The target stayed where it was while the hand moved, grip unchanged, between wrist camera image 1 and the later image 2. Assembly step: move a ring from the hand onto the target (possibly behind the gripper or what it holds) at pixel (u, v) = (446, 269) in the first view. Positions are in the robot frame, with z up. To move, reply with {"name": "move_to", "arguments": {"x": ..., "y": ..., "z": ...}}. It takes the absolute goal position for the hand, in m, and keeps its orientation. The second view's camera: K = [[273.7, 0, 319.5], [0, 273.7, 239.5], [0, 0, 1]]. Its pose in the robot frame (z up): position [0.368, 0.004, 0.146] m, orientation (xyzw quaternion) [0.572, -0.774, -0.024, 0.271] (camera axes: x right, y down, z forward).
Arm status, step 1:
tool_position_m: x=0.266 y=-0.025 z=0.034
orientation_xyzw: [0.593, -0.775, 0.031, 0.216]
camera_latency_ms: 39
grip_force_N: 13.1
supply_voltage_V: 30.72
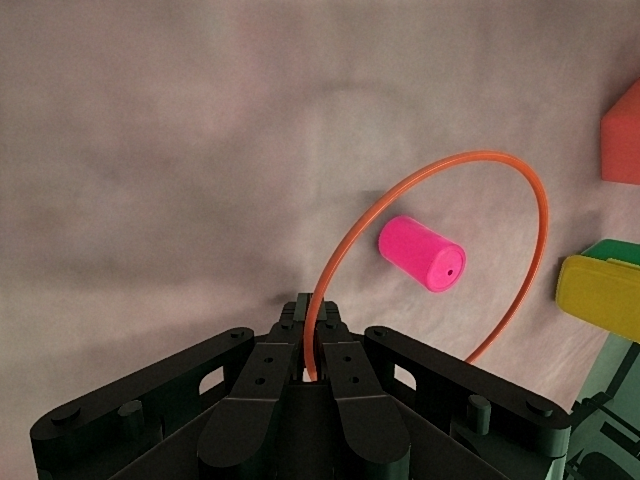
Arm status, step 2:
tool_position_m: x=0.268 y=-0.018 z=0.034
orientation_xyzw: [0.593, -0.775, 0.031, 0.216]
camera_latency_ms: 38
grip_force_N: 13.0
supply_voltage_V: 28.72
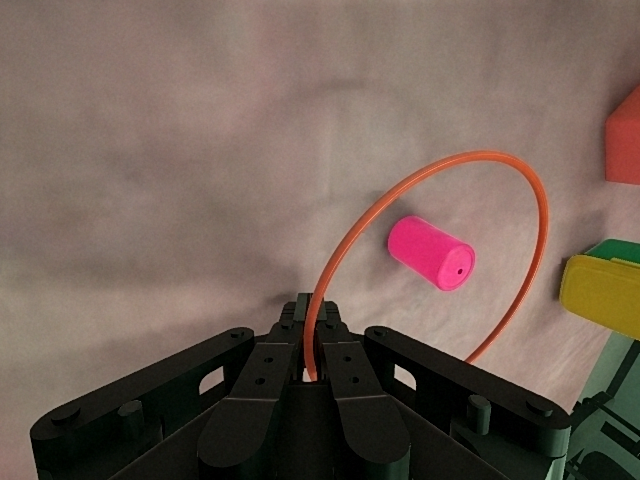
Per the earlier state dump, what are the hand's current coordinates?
x=0.268 y=-0.018 z=0.034
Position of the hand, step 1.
x=0.266 y=-0.025 z=0.034
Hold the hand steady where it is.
{"name": "move_to", "arguments": {"x": 0.268, "y": -0.018, "z": 0.034}}
